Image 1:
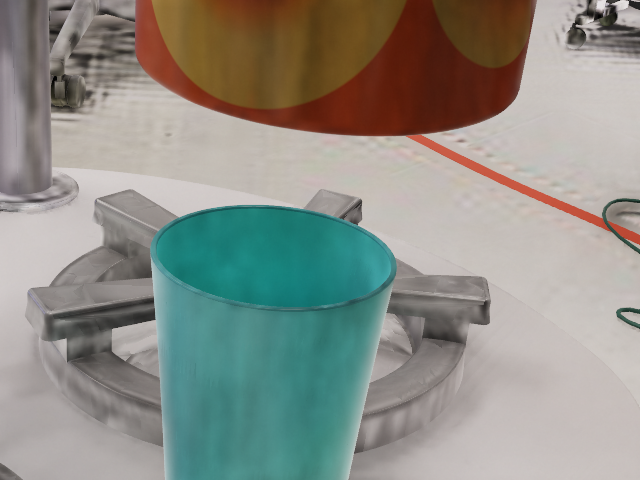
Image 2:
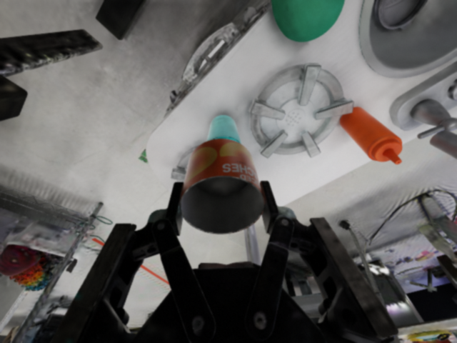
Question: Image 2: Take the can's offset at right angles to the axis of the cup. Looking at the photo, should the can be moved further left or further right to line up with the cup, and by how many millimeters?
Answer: Further right, 3.4 mm
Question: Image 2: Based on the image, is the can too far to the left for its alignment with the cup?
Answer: Yes
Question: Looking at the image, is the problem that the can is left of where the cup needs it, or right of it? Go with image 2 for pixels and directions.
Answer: It's left of it.
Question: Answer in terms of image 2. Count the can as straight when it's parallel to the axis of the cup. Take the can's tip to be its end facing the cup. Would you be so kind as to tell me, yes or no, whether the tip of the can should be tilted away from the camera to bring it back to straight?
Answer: No
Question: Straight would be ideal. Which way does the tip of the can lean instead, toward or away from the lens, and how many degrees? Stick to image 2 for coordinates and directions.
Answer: Away from the lens, 4°
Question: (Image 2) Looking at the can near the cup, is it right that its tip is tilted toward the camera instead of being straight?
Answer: No
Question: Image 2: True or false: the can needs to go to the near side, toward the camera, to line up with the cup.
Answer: False
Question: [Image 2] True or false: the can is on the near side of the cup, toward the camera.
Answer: True
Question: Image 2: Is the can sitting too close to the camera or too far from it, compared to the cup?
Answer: Too close
